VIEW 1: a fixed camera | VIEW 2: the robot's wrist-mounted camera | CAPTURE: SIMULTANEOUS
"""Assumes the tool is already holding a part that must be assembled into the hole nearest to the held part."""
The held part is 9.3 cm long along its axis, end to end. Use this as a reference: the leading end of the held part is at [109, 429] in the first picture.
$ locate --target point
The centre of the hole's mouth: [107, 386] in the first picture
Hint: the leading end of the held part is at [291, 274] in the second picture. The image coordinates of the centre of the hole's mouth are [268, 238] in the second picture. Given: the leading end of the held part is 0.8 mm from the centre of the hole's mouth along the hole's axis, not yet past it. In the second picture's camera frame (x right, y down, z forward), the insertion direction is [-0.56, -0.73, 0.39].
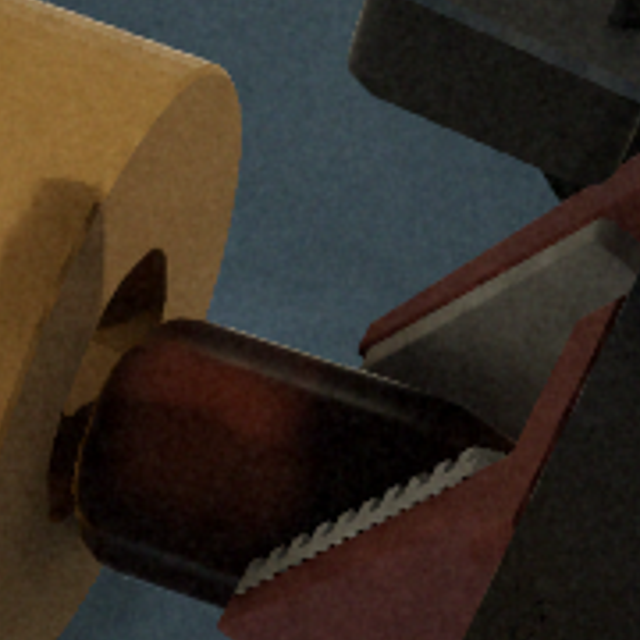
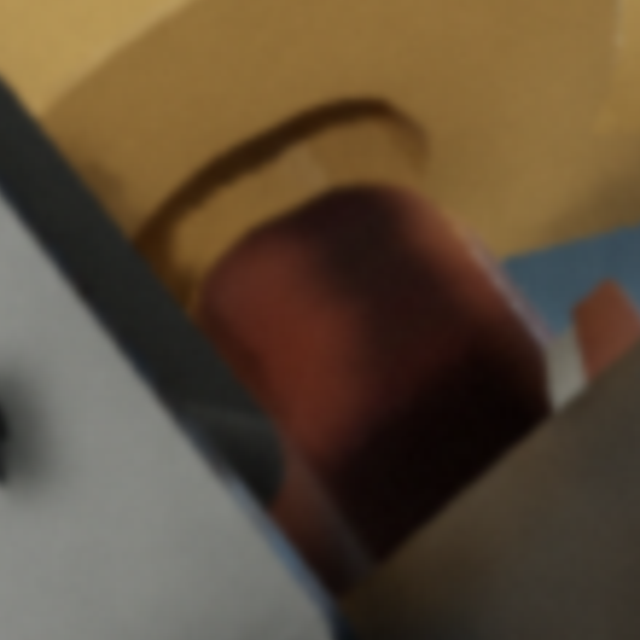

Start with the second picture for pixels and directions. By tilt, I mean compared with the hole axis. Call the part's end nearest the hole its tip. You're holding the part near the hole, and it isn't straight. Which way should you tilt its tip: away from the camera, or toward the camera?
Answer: toward
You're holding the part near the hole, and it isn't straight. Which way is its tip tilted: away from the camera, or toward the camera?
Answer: away
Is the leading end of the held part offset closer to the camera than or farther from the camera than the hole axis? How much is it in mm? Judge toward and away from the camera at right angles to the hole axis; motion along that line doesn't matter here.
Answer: farther, 5.4 mm
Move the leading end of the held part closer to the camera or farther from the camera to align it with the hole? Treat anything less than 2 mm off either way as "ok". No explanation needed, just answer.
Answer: closer
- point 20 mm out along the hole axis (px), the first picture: [296, 458]
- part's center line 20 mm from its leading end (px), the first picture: [296, 492]
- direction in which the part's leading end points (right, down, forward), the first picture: [-0.90, -0.31, 0.30]
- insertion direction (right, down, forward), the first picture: [-0.90, -0.36, 0.23]
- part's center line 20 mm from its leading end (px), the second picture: [429, 466]
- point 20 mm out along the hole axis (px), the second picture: [417, 437]
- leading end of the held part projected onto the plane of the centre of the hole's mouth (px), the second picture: [285, 267]
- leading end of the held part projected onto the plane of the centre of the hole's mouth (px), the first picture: [101, 427]
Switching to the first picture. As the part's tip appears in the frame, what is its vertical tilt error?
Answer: Tip tilted down
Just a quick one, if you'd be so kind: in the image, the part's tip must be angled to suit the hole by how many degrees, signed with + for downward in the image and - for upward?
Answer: -2.5°
